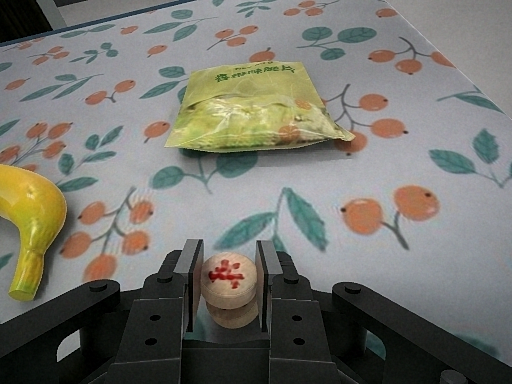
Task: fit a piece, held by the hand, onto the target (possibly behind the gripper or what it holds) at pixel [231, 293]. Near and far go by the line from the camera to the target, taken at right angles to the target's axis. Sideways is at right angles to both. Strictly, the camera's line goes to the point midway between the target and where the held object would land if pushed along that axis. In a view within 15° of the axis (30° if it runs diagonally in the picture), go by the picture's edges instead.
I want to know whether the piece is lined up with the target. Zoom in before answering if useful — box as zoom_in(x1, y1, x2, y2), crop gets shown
zoom_in(160, 250, 260, 350)
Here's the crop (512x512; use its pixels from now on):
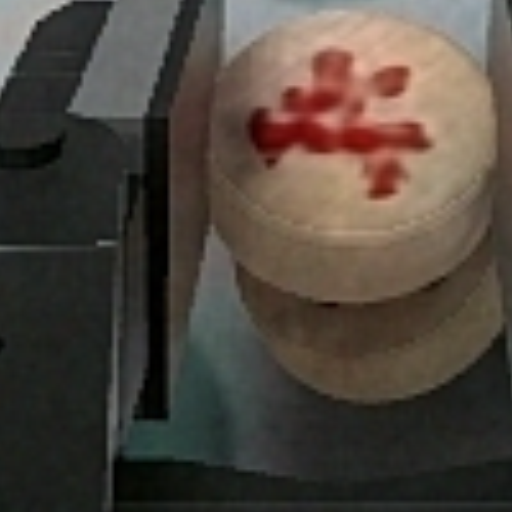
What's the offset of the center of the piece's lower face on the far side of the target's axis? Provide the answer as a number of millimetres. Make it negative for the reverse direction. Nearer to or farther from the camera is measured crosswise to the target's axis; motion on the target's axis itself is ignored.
-0.3
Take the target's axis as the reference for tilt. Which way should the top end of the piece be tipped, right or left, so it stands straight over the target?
It should be tipped left.
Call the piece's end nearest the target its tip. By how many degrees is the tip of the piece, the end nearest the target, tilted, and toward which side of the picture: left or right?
17° to the left
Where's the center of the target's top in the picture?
(366,222)
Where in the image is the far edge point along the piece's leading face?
(301,86)
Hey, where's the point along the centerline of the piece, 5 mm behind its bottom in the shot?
(353,148)
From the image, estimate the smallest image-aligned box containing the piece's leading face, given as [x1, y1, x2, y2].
[204, 79, 497, 311]
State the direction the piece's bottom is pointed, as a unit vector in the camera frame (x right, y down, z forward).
[-0.06, 0.81, 0.58]
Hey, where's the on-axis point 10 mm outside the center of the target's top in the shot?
(337,162)
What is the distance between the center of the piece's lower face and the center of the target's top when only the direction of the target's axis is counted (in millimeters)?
6.2
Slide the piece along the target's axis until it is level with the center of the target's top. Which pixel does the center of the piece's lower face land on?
(369,224)
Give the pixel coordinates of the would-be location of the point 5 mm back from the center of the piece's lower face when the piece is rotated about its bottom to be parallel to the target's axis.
(337,157)
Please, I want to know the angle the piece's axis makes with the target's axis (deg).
17
